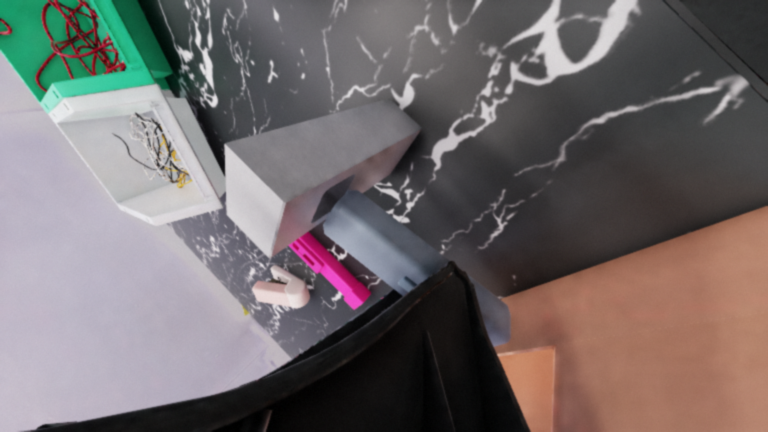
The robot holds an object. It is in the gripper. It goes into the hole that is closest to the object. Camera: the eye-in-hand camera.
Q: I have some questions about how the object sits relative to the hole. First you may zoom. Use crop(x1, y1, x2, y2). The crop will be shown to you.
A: crop(260, 120, 450, 310)
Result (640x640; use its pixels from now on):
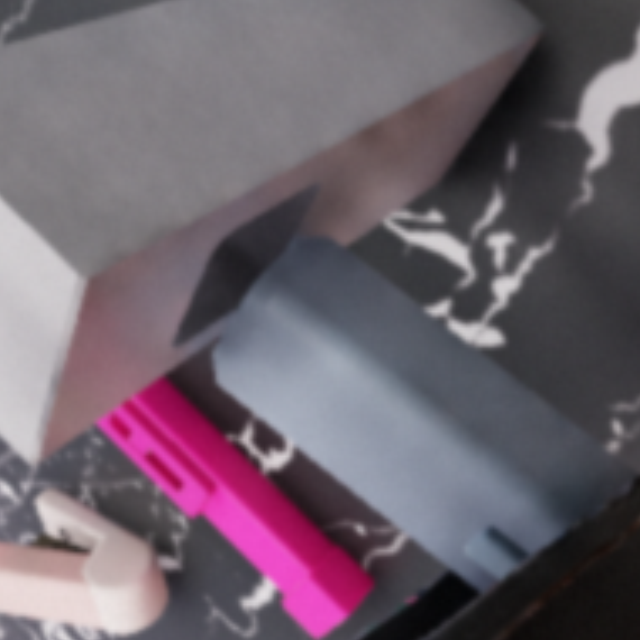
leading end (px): (256, 295)
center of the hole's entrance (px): (245, 267)
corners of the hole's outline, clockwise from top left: (218, 238), (327, 175), (265, 288), (166, 356)
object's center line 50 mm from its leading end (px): (544, 520)
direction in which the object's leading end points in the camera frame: [-0.79, -0.62, -0.04]
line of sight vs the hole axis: 75°
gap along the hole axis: 1.1 mm
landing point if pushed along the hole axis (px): (251, 290)
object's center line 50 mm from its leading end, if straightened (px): (525, 557)
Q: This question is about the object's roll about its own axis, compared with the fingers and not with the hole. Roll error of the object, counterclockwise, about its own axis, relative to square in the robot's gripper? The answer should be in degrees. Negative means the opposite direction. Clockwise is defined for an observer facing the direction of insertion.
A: -2
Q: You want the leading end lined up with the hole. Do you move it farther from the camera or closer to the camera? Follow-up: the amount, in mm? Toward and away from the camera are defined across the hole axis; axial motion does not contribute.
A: closer, 10.3 mm
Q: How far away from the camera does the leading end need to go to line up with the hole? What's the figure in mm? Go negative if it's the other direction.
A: -10.3
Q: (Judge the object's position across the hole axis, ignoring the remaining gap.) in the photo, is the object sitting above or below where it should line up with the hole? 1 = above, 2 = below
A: 2
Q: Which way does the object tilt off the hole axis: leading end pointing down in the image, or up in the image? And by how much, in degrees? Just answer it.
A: down, 6°
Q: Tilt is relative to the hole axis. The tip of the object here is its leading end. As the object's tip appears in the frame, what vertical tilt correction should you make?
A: Tip tilted up
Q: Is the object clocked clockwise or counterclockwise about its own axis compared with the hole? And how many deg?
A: clockwise, 4°
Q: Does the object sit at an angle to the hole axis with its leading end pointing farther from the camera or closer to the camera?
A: closer
